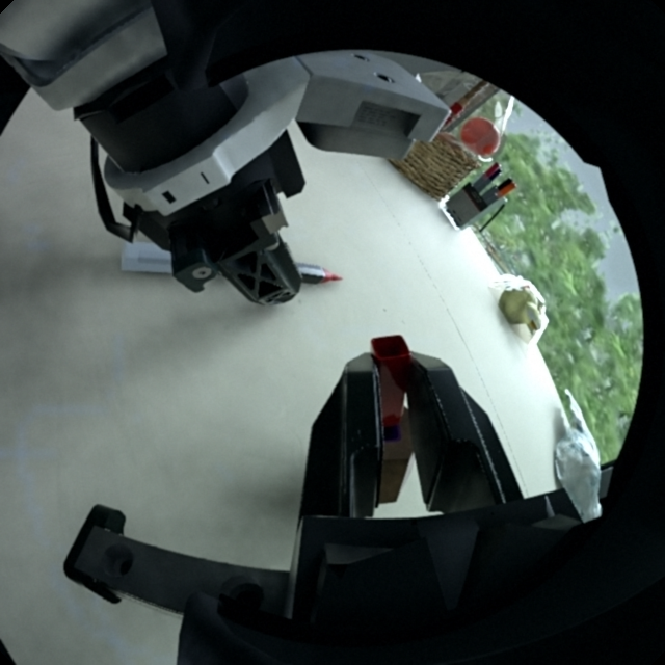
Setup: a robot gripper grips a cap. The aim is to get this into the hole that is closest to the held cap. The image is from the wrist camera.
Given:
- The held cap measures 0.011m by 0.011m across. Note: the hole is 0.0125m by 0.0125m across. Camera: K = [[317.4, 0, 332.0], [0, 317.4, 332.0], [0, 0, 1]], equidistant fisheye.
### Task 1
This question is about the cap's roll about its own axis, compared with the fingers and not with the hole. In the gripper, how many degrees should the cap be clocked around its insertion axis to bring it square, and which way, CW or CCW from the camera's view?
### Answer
9° CW
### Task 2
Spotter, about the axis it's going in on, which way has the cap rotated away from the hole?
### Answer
Counterclockwise
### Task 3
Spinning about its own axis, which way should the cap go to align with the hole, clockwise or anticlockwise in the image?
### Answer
It should go clockwise.
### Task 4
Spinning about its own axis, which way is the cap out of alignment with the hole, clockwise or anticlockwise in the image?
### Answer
It's out anticlockwise.
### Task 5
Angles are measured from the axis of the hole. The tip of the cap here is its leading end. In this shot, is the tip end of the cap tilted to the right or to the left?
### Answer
It's tilted to the right.
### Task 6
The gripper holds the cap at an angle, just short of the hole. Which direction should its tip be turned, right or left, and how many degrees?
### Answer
Left, 2 degrees
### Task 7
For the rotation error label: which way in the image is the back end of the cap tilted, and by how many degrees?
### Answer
Left, 2°
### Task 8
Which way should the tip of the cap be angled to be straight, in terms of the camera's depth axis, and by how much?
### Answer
Toward the camera, 4°
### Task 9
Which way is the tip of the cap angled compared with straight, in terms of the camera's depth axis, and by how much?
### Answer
Away from the camera, 4°
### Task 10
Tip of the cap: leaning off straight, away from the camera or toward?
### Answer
Away
